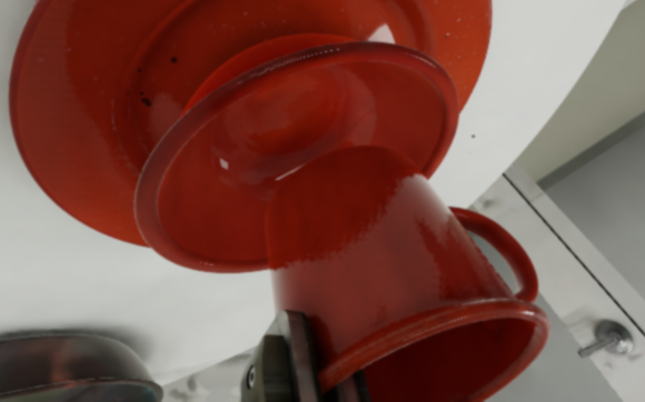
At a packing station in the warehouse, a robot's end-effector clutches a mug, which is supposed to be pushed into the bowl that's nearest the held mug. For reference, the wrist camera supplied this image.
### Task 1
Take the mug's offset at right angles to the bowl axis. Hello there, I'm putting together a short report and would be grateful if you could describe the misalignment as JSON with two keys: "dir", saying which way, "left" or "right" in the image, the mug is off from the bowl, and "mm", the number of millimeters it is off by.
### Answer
{"dir": "right", "mm": 6.4}
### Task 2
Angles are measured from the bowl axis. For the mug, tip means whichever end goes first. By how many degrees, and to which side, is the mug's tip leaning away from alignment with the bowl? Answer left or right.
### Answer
3 degrees, right
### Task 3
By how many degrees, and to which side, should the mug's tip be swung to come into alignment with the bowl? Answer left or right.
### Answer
3 degrees, left
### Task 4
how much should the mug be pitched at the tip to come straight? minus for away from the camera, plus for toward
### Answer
+13°
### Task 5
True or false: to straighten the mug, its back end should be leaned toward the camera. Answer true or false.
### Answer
false
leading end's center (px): x=346, y=208
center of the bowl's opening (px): x=320, y=185
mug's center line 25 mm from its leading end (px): x=363, y=249
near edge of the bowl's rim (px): x=268, y=84
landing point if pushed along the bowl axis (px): x=332, y=181
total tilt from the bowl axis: 14 degrees
